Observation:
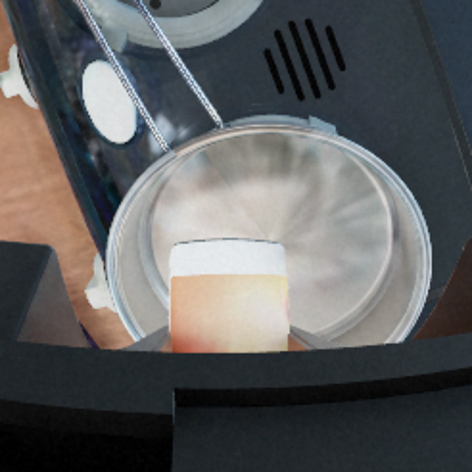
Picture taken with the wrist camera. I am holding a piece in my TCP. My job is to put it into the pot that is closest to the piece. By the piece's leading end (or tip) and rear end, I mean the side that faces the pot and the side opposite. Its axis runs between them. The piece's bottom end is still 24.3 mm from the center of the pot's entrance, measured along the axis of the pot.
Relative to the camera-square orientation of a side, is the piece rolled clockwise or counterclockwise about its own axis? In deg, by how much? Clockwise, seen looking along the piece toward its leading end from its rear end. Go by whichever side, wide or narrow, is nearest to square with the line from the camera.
2.1° clockwise
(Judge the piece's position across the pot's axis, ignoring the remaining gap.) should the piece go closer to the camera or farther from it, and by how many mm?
closer to the camera, 1.7 mm
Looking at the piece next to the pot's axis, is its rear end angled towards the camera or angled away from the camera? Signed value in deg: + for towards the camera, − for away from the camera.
-10.4
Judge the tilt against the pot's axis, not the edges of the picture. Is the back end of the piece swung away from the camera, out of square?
Yes
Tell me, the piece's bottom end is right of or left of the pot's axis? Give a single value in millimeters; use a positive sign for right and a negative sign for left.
-10.4
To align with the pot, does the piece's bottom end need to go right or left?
Right
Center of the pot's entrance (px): x=268, y=280
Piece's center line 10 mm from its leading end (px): x=227, y=347
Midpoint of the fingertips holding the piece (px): x=223, y=339
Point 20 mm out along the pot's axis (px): x=266, y=313
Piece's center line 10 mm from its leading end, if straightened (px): x=222, y=341
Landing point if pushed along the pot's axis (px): x=233, y=281
